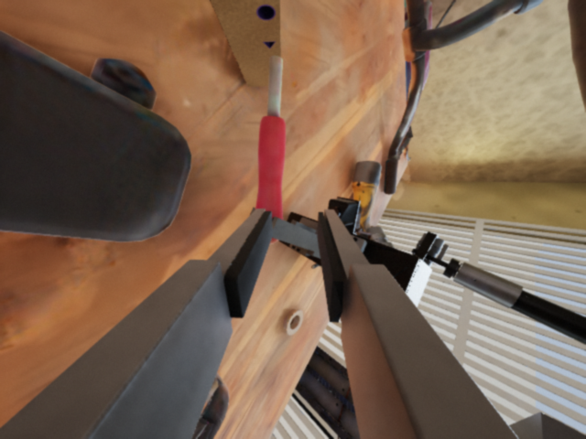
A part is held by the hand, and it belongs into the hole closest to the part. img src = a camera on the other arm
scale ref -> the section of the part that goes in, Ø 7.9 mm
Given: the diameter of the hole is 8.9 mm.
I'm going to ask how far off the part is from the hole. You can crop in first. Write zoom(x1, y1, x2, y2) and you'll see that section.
zoom(180, 0, 340, 160)
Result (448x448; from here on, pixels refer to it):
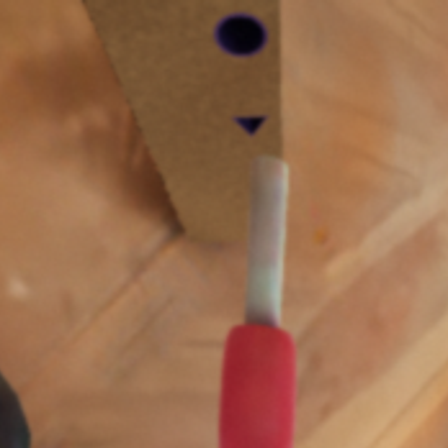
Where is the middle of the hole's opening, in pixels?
(241, 36)
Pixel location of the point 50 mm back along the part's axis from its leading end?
(257, 423)
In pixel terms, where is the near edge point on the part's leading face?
(269, 154)
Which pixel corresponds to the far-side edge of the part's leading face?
(269, 176)
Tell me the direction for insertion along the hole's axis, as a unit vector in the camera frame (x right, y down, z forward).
[-0.06, -0.96, -0.29]
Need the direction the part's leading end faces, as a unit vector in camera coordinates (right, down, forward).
[0.08, -0.96, -0.27]
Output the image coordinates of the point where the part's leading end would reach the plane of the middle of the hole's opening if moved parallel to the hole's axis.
(260, 39)
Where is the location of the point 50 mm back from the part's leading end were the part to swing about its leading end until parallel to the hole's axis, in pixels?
(287, 423)
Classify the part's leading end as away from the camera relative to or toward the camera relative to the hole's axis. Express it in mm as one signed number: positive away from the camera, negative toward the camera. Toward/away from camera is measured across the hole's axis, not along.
1
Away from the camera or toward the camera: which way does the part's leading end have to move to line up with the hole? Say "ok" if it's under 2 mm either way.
ok
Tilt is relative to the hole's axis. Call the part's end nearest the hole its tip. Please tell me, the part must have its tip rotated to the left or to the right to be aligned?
To the left.
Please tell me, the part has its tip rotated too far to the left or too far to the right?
Too far to the right.
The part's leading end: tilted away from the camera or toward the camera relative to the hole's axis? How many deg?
Away, 1°
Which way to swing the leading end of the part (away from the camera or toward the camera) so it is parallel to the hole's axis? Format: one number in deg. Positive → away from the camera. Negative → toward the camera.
-1
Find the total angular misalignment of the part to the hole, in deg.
8°
